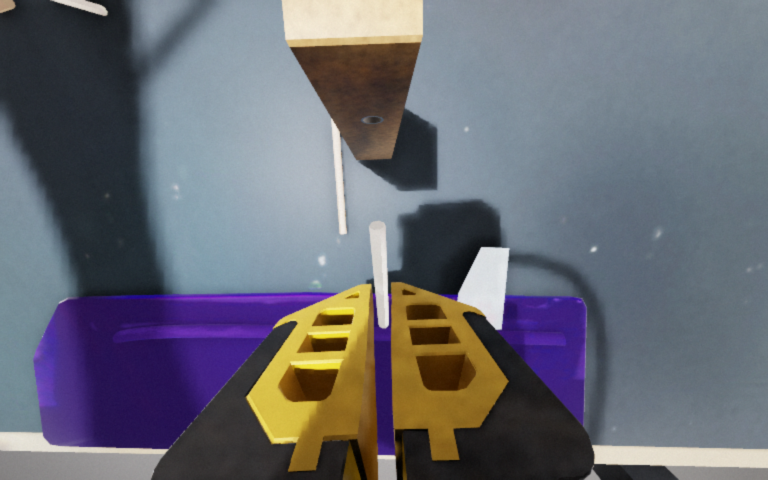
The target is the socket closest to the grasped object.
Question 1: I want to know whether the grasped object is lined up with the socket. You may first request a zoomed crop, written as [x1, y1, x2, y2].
[230, 30, 520, 320]
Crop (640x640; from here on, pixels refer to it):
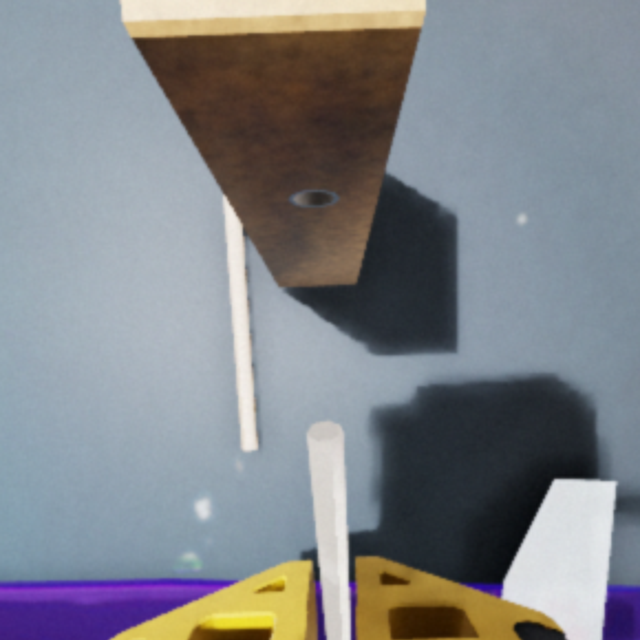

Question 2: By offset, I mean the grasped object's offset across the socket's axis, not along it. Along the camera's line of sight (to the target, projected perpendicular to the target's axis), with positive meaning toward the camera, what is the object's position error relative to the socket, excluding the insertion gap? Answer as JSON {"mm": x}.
{"mm": 5}

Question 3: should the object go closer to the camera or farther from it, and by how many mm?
farther from the camera, 5 mm

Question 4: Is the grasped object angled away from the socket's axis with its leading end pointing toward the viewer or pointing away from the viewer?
Toward

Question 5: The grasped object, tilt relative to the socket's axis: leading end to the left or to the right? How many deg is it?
Left, 1°

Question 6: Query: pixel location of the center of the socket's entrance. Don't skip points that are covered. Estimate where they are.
(314, 199)

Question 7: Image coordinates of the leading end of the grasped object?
(325, 430)

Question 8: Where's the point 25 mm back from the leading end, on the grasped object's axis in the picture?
(332, 548)

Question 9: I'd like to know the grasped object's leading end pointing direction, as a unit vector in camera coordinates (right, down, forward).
[-0.03, -0.75, -0.67]

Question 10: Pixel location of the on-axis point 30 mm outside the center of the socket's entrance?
(324, 420)

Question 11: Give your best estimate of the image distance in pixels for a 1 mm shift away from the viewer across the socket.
2.5

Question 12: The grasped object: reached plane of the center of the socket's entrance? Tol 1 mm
No

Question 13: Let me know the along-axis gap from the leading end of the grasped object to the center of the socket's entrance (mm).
31 mm

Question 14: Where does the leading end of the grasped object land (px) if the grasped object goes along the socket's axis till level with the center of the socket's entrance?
(313, 184)

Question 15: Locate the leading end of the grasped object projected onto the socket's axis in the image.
(324, 427)
